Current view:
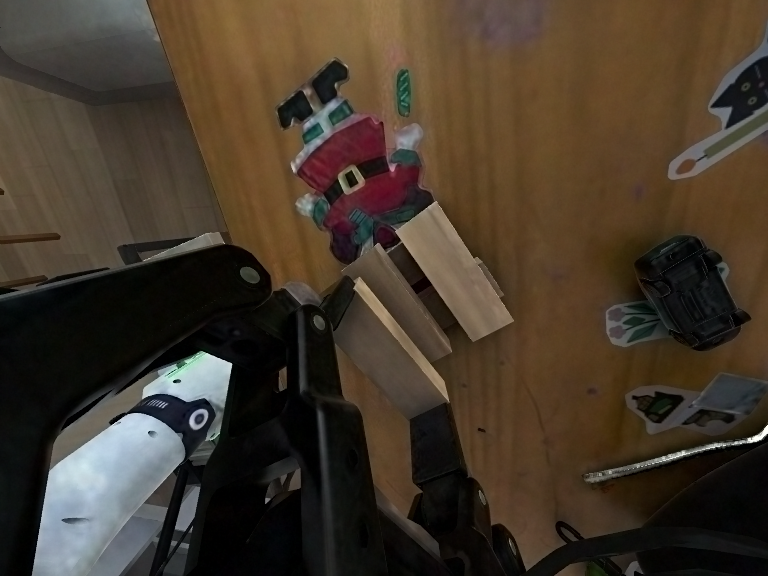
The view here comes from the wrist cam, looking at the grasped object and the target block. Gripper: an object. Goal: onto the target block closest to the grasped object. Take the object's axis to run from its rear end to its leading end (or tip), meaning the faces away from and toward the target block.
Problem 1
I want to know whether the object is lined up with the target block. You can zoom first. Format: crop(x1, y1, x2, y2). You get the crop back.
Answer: crop(270, 180, 520, 430)
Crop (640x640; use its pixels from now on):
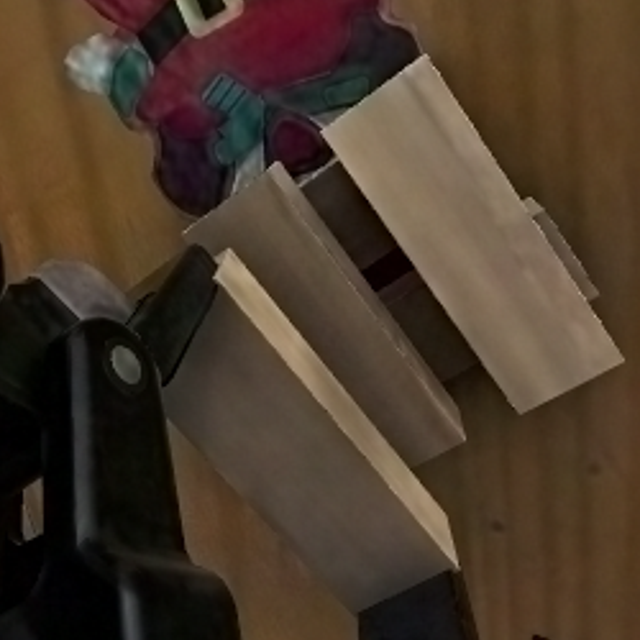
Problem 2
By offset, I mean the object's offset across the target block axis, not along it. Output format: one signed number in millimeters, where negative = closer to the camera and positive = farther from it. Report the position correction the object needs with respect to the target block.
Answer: -12.0
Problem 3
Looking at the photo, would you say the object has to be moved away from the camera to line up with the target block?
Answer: No
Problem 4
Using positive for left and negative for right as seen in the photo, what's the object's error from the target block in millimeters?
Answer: +1.7 mm
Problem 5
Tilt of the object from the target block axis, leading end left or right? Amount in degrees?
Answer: 6° left
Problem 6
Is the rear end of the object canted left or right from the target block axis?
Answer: Right
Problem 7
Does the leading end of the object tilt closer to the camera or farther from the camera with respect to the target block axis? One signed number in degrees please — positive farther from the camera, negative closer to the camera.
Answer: -3
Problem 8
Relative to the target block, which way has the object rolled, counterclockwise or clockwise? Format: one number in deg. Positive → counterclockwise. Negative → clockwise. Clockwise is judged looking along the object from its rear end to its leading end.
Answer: 0
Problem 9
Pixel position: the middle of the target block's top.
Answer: (325, 340)
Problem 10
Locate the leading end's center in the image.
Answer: (298, 421)
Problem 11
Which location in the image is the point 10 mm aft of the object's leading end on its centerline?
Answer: (295, 453)
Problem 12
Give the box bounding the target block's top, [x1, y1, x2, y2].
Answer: [177, 166, 468, 489]
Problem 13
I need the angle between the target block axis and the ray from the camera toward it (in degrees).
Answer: 25
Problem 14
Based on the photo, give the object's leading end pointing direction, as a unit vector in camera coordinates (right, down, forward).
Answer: [0.06, -0.37, 0.93]
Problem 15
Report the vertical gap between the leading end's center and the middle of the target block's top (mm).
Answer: 15.4
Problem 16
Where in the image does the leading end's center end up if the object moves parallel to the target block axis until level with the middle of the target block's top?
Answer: (307, 385)
